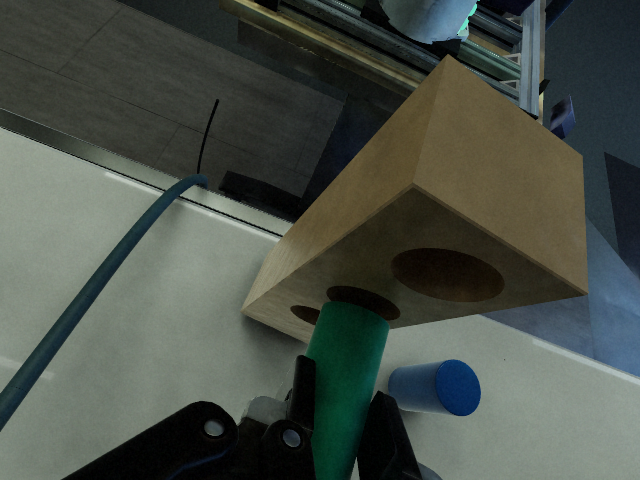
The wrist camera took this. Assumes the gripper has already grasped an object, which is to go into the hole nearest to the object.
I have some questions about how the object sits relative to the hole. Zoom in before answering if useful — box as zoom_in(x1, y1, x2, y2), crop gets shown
zoom_in(240, 220, 500, 480)
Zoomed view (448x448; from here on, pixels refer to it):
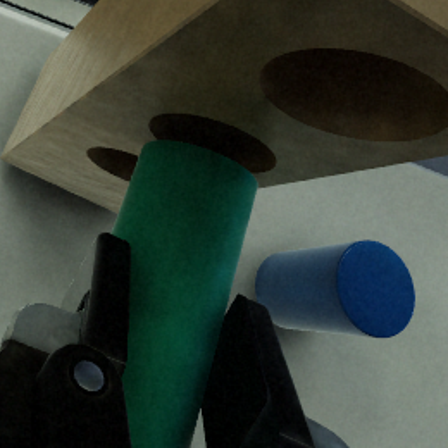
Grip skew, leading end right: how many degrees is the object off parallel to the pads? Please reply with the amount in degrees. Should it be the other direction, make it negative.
-1
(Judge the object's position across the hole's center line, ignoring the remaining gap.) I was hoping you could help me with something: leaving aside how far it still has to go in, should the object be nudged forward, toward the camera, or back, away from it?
forward
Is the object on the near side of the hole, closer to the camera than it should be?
No
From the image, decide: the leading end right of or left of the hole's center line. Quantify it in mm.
1 mm left
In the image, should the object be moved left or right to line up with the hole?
Right
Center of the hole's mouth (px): (210, 144)
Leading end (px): (199, 166)
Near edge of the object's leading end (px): (204, 147)
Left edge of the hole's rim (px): (148, 124)
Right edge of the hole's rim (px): (275, 166)
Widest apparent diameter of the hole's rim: 134 px
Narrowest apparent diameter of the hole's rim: 46 px
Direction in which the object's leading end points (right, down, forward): [0.34, -0.82, 0.46]
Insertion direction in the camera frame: [0.33, -0.82, 0.47]
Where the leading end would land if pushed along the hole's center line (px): (202, 156)
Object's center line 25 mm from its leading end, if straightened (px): (168, 267)
